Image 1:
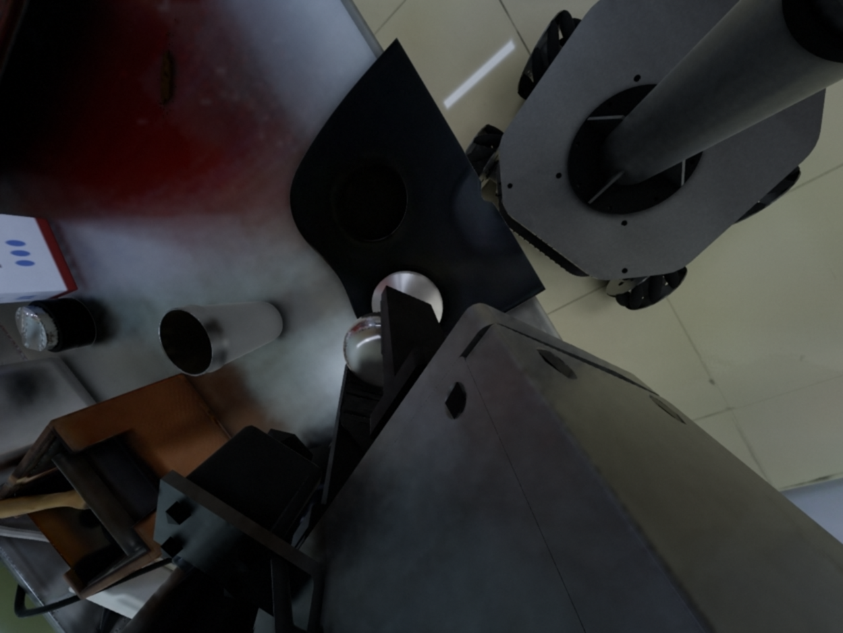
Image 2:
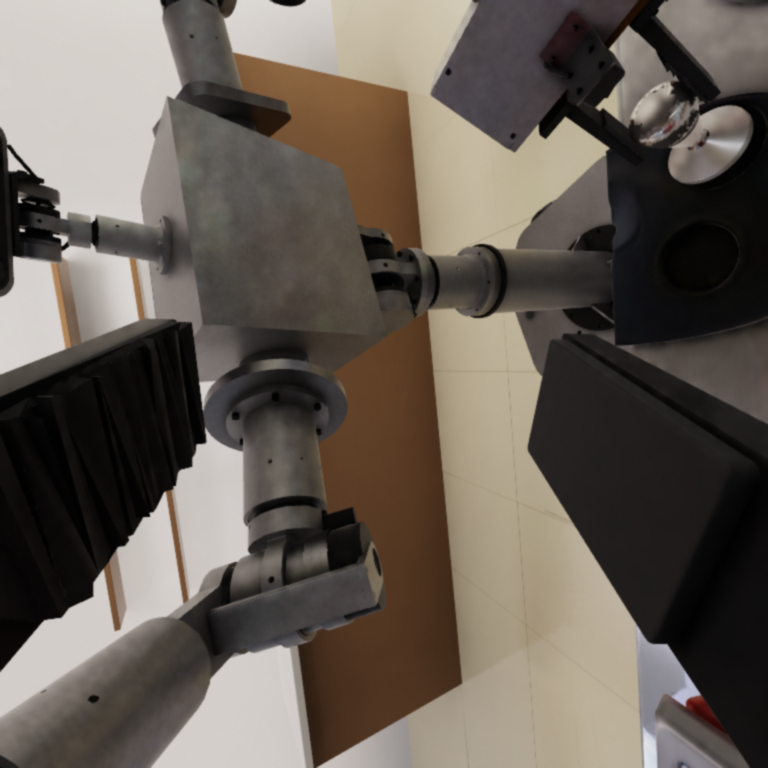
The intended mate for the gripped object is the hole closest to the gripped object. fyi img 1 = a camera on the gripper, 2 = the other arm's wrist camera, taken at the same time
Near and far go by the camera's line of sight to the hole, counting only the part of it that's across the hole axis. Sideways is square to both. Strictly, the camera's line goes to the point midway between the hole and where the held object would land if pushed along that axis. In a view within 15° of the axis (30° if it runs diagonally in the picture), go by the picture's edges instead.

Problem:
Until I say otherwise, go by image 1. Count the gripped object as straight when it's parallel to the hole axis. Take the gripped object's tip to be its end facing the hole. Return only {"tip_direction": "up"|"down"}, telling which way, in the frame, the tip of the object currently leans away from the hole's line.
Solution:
{"tip_direction": "up"}
